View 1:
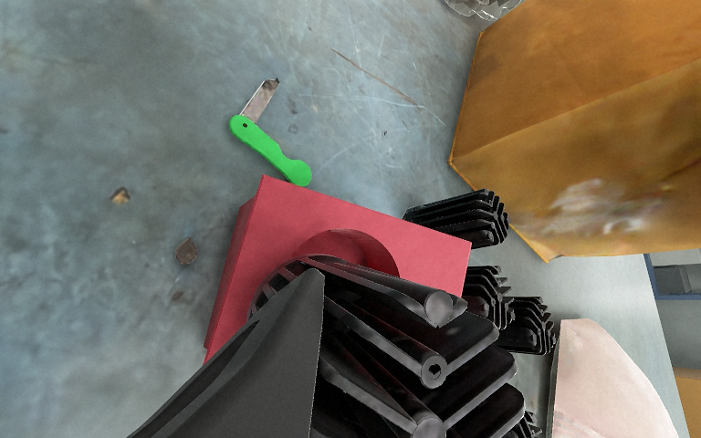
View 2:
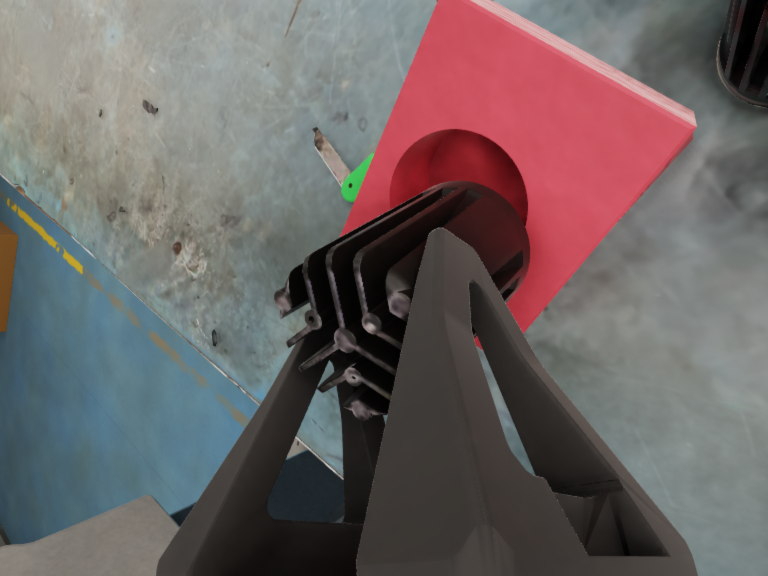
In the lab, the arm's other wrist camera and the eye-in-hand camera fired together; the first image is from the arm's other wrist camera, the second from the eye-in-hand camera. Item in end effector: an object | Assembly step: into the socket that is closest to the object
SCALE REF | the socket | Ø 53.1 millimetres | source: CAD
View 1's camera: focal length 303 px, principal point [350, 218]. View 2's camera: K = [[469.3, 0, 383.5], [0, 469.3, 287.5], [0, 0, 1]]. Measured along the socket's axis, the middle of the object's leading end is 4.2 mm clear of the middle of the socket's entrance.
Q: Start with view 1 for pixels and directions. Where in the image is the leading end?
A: [314, 318]

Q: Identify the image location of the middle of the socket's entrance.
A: [343, 292]

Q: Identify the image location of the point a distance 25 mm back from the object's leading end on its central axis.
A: [333, 337]

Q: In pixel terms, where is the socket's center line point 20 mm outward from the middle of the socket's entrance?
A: [360, 302]

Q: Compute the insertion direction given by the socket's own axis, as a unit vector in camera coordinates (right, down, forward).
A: [-0.31, 0.06, 0.95]

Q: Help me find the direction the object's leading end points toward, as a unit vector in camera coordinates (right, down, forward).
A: [-0.34, 0.07, 0.94]

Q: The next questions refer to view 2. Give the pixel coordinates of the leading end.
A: [461, 249]

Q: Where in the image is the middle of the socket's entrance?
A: [453, 206]

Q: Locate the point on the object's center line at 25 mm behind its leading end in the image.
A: [432, 271]

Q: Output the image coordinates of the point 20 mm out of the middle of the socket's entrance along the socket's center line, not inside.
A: [430, 220]

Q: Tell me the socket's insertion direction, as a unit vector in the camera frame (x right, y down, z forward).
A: [0.50, -0.38, 0.78]

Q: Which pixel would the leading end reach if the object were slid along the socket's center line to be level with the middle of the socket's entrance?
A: [465, 245]

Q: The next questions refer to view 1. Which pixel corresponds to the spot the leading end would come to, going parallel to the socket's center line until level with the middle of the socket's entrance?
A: [312, 315]

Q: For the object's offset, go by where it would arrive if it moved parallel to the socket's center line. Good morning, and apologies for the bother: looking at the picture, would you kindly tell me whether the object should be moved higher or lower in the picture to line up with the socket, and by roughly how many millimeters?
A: Higher, by 8.2 mm

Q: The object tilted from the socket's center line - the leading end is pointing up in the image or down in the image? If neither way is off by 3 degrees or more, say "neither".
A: neither

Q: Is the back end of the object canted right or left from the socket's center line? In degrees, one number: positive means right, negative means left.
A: +2

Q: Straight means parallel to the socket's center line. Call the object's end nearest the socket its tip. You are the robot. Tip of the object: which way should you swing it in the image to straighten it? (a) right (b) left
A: a
